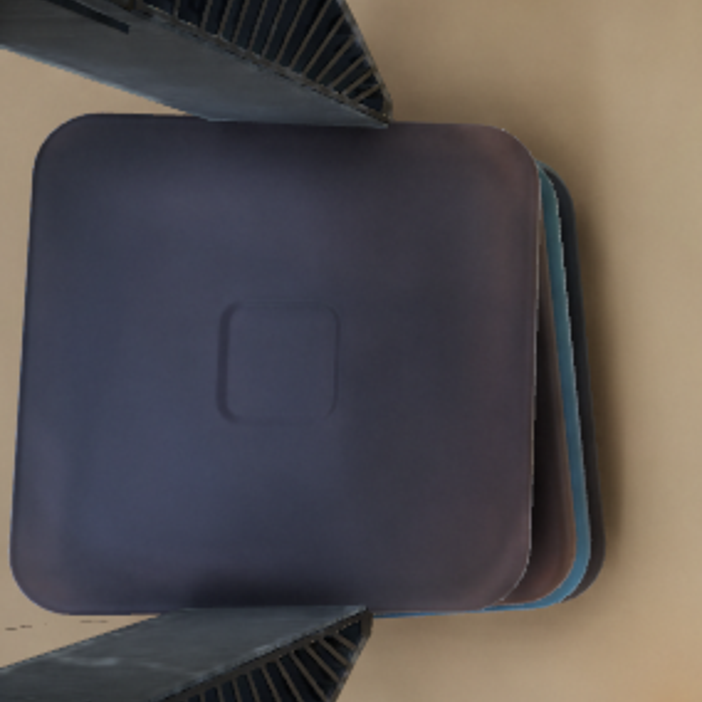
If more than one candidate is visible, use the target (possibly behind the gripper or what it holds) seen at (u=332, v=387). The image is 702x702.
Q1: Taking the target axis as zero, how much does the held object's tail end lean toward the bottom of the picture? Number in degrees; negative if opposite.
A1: -2

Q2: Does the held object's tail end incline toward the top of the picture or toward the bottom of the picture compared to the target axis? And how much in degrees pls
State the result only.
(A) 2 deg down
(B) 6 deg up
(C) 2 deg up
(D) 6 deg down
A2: C

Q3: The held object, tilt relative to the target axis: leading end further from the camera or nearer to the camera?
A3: further

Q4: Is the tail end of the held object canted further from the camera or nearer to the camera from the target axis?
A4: nearer

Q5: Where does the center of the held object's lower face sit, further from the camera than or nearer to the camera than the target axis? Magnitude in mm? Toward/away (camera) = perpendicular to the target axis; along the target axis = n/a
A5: 0 mm

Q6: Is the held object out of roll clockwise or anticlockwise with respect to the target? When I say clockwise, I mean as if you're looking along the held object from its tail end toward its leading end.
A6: clockwise

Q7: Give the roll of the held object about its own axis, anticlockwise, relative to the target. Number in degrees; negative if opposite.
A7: -7
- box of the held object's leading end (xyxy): [10, 112, 542, 614]
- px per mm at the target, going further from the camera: 5.8
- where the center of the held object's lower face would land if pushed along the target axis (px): [328, 358]
